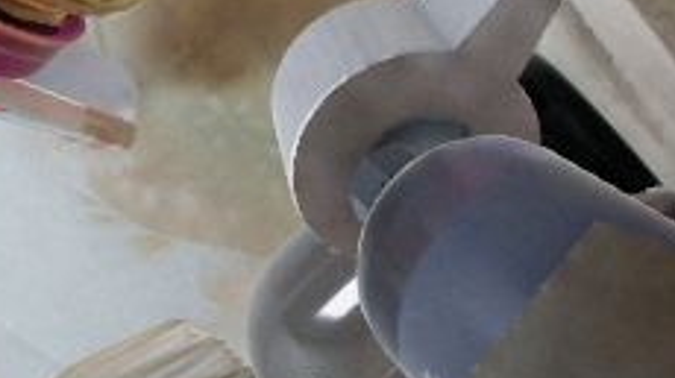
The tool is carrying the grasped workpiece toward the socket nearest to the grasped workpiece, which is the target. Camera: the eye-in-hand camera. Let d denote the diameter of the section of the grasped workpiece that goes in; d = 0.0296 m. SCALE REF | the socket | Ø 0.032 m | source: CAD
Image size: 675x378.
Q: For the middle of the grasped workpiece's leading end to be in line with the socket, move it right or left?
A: Right
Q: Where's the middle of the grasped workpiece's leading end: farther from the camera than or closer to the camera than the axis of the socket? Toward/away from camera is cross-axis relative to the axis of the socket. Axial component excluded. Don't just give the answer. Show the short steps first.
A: Leading end at (390, 184), socket at (424, 168)
Gap along the axis ≈ 19.3 mm
Pushed straight in, it lands at (372, 143)
Its miss has a component of 44.4 px closer to the camera
Scale that way ≈ 3.35 px/mm
Offset = 44.4 / 3.35 = 13.3 mm
Answer: Closer
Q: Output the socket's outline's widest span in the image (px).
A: 124
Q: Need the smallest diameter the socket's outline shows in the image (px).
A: 102
